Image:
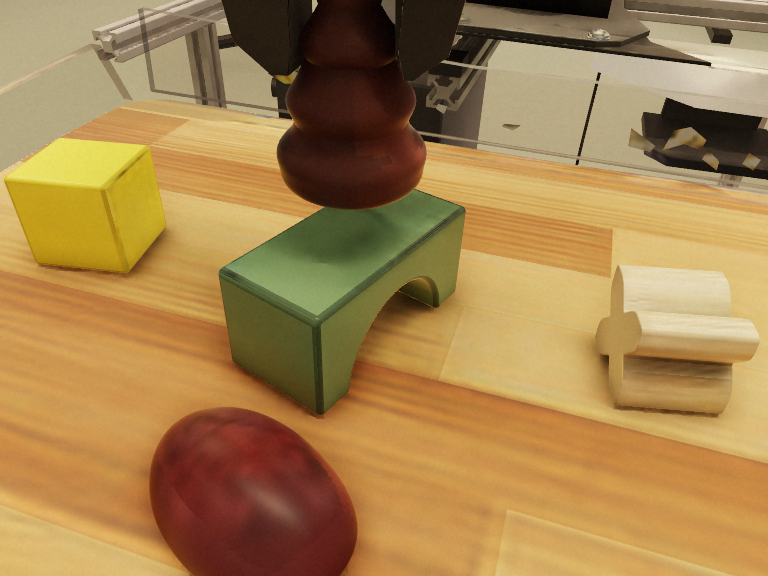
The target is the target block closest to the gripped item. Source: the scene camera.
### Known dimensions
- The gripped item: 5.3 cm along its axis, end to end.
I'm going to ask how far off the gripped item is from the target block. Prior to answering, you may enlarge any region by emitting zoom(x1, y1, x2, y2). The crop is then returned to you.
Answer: zoom(120, 0, 590, 470)
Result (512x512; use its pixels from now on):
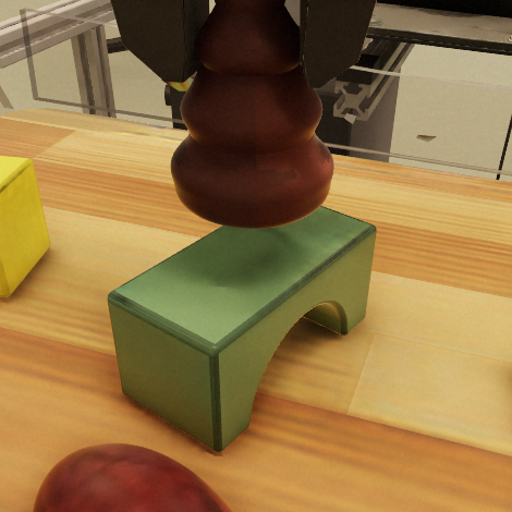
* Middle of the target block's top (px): [253, 255]
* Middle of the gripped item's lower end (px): [253, 198]
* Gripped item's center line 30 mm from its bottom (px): [250, 52]
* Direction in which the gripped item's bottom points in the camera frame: [-0.02, 0.79, 0.61]
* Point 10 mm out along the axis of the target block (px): [253, 215]
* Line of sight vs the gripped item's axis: 62.3 degrees
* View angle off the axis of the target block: 57.9 degrees
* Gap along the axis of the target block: 13 mm
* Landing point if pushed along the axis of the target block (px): [253, 250]

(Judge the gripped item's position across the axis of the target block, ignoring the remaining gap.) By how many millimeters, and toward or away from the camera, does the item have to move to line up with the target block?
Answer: 2 mm toward the camera.

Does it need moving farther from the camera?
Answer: No.

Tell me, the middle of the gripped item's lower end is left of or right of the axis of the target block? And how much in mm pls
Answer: 0 mm
